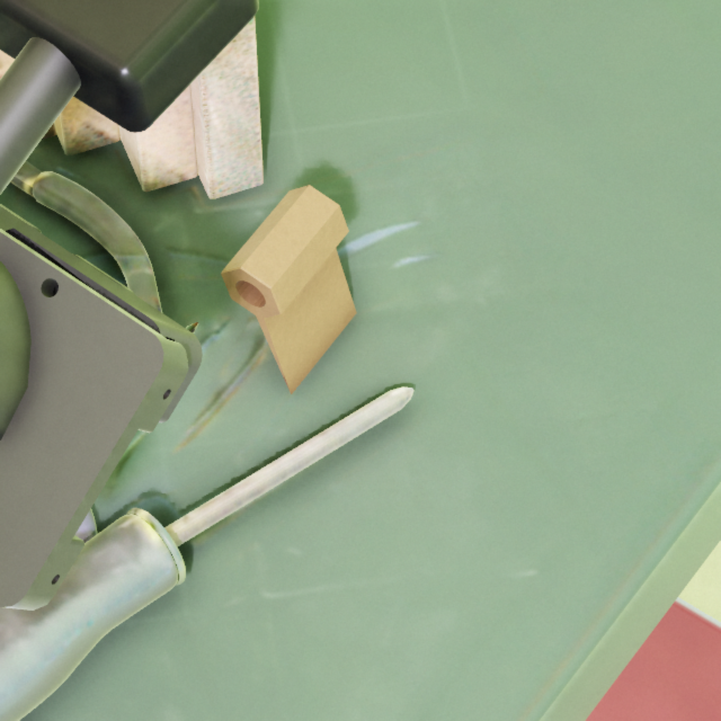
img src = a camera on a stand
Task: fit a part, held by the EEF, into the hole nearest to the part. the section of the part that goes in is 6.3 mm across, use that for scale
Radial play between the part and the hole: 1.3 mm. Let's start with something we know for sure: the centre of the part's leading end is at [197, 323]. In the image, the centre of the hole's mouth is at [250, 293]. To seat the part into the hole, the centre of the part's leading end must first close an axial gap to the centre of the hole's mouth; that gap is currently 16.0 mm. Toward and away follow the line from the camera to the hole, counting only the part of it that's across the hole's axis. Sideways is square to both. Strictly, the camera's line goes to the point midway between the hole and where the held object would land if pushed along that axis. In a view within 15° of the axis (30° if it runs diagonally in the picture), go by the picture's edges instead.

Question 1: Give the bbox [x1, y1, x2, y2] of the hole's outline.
[235, 280, 265, 307]
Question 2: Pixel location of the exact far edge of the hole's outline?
[245, 300]
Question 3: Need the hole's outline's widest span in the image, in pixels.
36
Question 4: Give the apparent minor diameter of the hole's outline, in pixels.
17
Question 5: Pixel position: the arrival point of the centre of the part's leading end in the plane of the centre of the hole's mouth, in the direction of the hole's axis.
[234, 279]
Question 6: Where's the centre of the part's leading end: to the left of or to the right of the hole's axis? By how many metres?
0.0055 m left
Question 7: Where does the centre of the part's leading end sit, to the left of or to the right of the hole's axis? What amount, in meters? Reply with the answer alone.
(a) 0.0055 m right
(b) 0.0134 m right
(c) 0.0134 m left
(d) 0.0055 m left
d
